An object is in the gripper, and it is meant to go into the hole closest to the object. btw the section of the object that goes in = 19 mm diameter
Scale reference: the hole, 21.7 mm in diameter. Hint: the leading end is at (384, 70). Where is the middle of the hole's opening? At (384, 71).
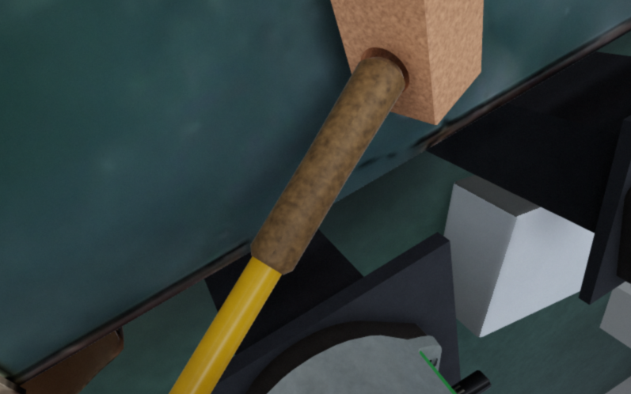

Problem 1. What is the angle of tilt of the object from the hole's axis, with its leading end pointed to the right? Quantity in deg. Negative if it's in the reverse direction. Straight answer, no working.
-10
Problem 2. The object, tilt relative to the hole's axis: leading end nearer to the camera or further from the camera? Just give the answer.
Nearer
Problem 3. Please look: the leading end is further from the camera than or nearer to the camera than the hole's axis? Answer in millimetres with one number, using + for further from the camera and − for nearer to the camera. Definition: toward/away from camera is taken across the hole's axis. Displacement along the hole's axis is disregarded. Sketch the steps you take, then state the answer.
Leading end at (384, 70), hole at (384, 71)
Gap along the axis ≈ 4.0 mm
Pushed straight in, it lands at (390, 62)
Its miss has a component of 11.2 px nearer to the camera
Scale that way ≈ 1.75 px/mm
Offset = 11.2 / 1.75 = 6.4 mm
Answer: -6.4
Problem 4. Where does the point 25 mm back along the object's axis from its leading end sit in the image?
(350, 127)
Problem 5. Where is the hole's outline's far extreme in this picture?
(372, 84)
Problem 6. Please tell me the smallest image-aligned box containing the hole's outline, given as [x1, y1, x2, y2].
[360, 47, 409, 93]
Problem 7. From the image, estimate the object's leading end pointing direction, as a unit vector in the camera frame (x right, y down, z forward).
[0.52, -0.85, 0.08]
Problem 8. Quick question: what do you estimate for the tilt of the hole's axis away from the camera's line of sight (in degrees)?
55 degrees
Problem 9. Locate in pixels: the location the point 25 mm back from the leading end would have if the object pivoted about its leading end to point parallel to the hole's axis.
(341, 118)
